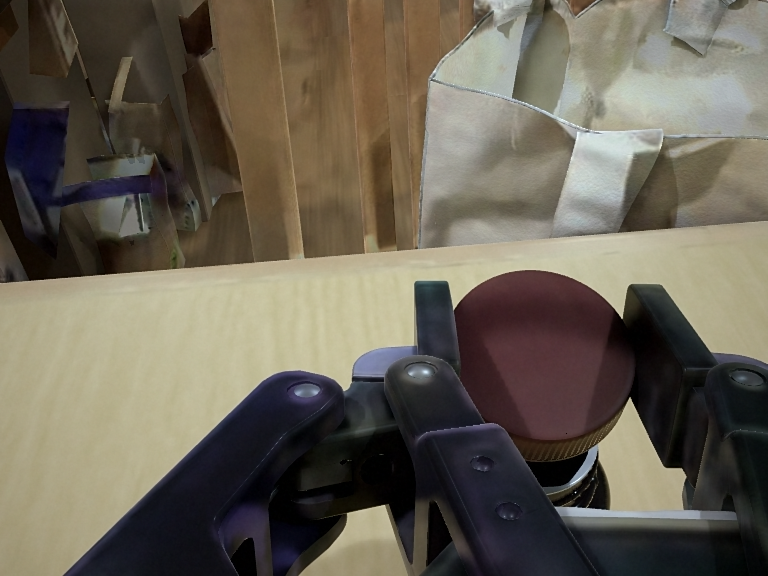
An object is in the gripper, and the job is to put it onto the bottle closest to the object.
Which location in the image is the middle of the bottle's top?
(525, 433)
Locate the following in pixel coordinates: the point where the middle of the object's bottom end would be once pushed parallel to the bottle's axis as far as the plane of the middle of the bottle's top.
(523, 442)
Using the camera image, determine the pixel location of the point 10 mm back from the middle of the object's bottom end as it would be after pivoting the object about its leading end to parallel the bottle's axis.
(535, 339)
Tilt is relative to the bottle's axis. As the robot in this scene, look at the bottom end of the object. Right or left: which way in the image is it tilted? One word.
left
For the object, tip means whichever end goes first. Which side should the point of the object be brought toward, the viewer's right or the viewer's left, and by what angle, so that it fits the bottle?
The viewer's right, 6°
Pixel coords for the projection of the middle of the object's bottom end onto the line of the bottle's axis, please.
(533, 361)
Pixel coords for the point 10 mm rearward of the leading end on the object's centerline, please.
(539, 350)
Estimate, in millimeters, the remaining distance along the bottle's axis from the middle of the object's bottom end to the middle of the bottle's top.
25.6 mm
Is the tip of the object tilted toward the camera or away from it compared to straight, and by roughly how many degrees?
Away from the camera, 16°
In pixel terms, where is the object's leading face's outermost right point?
(626, 388)
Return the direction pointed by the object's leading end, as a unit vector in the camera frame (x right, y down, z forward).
[0.00, 0.52, 0.85]
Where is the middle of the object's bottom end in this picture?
(531, 371)
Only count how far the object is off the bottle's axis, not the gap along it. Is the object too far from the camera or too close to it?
Too close to the camera, by 2.9 mm.
